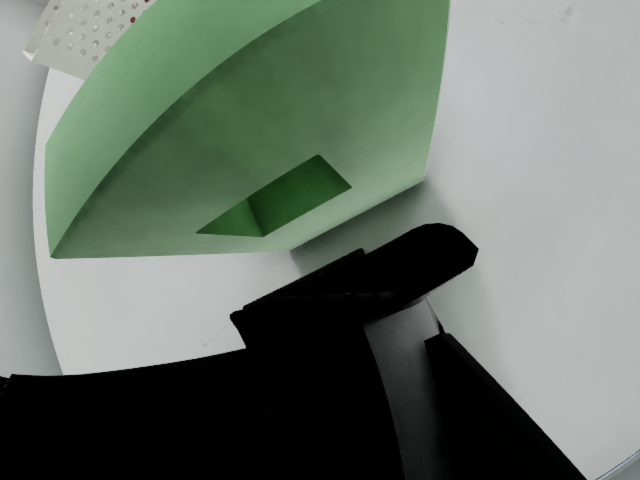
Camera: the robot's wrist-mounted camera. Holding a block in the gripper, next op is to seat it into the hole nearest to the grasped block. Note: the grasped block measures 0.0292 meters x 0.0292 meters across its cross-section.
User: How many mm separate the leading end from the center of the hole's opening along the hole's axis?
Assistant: 16.9 mm

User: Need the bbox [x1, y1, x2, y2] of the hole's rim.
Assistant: [194, 153, 352, 237]

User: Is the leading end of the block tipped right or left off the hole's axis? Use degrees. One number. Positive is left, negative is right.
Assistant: +1

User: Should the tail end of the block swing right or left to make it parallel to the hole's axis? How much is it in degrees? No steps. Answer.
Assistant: left, 1 deg

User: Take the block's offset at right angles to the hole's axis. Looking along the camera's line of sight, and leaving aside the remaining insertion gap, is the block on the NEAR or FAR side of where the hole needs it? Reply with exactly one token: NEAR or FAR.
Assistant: FAR

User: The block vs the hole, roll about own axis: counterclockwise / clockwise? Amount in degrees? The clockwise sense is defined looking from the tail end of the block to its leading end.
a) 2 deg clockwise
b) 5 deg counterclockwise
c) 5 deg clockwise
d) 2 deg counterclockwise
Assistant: c

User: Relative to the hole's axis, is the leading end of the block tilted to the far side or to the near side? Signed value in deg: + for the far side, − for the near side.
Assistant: 0

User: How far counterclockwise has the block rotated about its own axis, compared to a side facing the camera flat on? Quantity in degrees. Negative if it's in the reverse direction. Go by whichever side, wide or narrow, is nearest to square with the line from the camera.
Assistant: +14

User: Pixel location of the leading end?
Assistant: [314, 274]

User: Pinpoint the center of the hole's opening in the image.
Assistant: [283, 206]

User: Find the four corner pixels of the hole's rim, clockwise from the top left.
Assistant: [194, 233], [318, 153], [352, 187], [263, 237]

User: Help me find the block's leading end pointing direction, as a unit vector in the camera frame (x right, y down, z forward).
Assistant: [-0.44, -0.89, 0.15]

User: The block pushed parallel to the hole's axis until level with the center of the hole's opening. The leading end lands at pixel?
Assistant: [287, 215]
